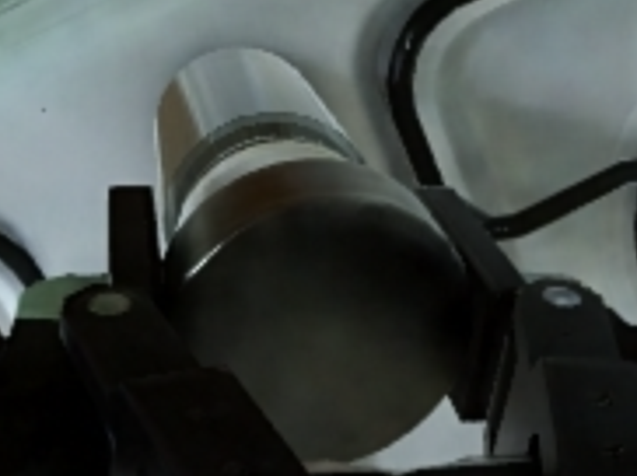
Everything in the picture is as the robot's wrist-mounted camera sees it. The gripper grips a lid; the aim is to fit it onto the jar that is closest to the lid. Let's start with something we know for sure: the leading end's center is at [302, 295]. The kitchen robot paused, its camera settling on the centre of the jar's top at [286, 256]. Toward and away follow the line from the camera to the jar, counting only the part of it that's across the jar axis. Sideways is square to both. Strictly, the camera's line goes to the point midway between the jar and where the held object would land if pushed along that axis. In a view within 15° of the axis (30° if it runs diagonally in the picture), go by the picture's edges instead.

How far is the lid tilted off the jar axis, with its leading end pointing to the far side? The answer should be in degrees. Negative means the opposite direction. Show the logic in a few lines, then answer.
Leading end at [302, 295]
10 mm back along its center line: [316, 331]
If it were straight, that would be at [313, 324]
The difference has a component of 7.8 px to the far side
At about 6.51 px/mm, that's 7.8 / 6.51 = 1.2 mm
Its back end leans asin(1.2 / 10) = 7° that way, so its leading end points to the near side
=> -7
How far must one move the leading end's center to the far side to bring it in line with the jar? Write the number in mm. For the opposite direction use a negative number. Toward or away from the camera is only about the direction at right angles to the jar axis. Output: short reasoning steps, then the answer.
Leading end at [302, 295], jar at [286, 256]
Gap along the axis ≈ 34.6 mm
Pushed straight on, it lands at [274, 217]
Its miss has a component of 40.4 px to the near side
Scale that way ≈ 5.27 px/mm
Offset = 40.4 / 5.27 = 7.7 mm
=> +7.7
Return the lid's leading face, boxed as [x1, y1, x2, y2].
[153, 156, 445, 417]
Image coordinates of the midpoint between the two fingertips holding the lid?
[277, 235]
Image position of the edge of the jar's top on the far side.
[319, 348]
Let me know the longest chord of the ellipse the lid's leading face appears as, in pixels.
299
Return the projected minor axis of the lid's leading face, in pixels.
253
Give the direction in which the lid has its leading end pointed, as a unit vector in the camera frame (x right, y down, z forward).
[-0.01, -0.38, 0.92]
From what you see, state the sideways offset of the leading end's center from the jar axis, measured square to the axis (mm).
7.7
